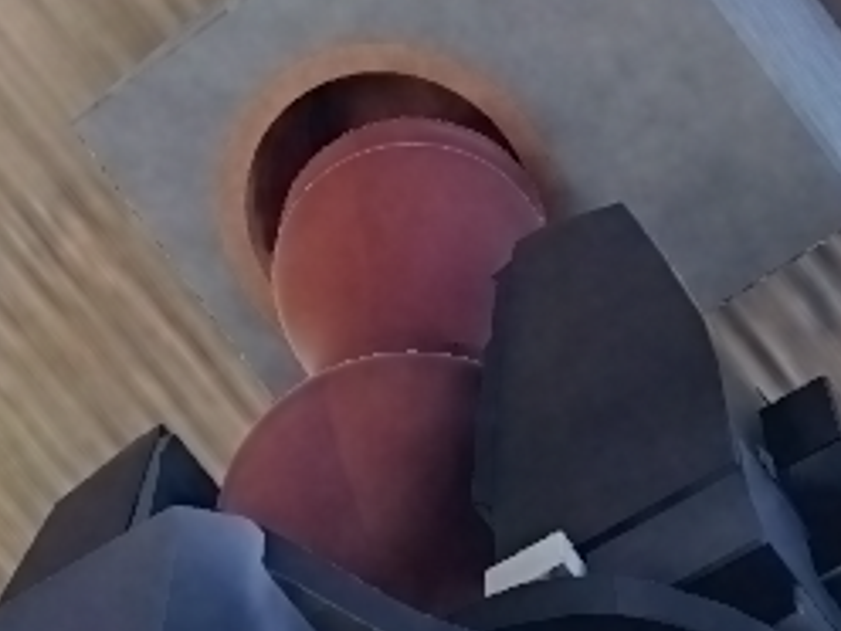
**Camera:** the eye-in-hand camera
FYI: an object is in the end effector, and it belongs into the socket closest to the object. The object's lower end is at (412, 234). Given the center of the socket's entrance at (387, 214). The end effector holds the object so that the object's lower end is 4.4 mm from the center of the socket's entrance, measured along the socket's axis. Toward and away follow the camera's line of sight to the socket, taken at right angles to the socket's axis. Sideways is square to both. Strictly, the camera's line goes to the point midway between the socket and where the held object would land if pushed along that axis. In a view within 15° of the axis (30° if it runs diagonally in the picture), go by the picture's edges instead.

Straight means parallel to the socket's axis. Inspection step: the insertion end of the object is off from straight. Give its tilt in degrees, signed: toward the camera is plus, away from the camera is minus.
2.1°
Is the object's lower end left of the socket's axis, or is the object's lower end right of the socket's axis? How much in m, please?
right, 0.003 m
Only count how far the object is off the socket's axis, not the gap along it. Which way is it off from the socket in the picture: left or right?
Right
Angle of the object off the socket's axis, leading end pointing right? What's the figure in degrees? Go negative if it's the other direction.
-14.2
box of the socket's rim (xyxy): [245, 72, 533, 354]
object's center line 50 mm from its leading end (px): (418, 568)
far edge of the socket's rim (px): (318, 330)
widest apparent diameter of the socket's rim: 297 px
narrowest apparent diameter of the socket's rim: 274 px
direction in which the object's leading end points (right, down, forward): [0.03, -0.33, 0.94]
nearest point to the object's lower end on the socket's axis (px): (378, 230)
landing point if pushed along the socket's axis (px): (421, 219)
